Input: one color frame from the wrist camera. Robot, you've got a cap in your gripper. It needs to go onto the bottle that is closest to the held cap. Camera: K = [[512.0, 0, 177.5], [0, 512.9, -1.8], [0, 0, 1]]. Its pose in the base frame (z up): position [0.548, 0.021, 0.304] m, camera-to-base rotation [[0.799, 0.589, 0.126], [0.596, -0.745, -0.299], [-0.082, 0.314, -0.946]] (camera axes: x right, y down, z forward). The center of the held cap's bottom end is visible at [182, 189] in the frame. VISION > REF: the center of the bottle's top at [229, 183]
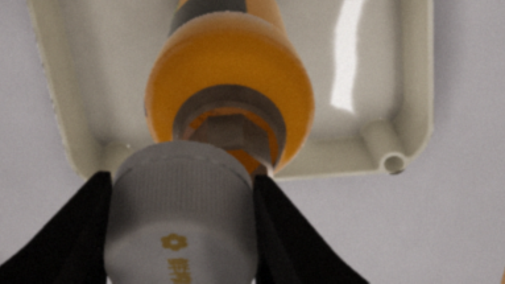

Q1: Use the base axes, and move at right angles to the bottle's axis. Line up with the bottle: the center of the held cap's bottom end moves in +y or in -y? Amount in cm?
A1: 0.64 cm -y
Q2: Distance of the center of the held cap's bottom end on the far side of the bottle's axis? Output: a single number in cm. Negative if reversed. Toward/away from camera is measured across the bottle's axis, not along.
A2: -1.65
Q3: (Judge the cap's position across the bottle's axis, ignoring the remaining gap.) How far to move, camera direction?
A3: 16.5 mm away from the camera.
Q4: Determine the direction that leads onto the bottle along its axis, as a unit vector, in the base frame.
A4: [0.00, 0.00, -1.00]
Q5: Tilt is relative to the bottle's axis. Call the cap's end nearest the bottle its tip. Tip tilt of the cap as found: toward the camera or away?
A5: As found, the tip is tilted 12.8° toward the camera.
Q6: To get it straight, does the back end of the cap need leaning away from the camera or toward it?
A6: Toward the camera
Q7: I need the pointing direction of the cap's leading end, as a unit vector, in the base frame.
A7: [-0.17, 0.15, -0.97]
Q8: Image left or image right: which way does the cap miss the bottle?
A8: Image left
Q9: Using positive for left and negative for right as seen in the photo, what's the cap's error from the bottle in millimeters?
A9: +11.7 mm
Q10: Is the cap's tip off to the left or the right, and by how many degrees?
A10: The left, 3.2°
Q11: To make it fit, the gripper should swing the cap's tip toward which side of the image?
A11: Right
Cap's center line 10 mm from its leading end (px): [181, 229]
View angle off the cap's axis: 51.5°
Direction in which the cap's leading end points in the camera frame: [0.03, -0.52, 0.86]
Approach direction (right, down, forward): [0.08, -0.31, 0.95]
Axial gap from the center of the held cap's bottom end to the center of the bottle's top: 2.40 cm
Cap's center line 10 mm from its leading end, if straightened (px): [178, 221]
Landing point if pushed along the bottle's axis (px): [188, 129]
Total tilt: 13.1°
